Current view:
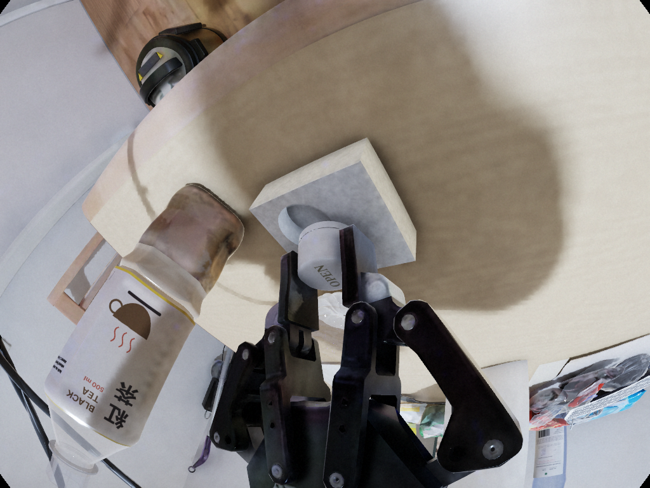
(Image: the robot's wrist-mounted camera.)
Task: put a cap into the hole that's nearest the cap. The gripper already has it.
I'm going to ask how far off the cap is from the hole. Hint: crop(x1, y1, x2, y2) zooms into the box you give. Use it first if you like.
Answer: crop(240, 170, 420, 350)
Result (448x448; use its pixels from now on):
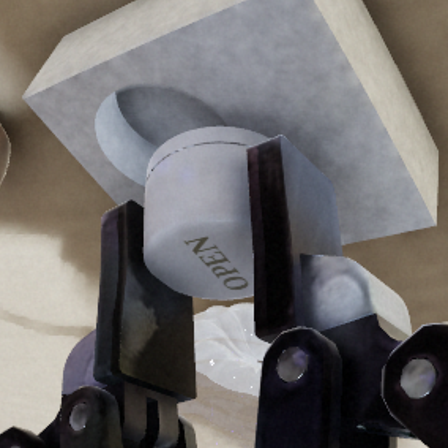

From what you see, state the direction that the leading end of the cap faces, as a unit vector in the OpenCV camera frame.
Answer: [0.03, -0.79, 0.62]

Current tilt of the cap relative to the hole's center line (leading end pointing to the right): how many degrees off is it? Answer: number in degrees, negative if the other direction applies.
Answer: -13.7

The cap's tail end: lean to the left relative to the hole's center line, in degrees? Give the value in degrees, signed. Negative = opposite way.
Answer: -13.7

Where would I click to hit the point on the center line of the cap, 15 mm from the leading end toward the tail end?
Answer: (219, 237)

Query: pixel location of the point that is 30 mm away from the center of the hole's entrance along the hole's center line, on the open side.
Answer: (117, 252)

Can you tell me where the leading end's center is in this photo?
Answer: (221, 177)

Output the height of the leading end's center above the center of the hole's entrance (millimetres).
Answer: 4.0

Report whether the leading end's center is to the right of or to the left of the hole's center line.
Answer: Right

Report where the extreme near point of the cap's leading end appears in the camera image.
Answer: (243, 128)

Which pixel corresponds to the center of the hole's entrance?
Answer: (164, 143)

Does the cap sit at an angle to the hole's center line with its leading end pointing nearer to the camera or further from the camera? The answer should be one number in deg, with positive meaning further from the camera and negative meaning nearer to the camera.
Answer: -1.3

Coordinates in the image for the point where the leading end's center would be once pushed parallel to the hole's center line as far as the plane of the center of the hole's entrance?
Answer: (225, 163)
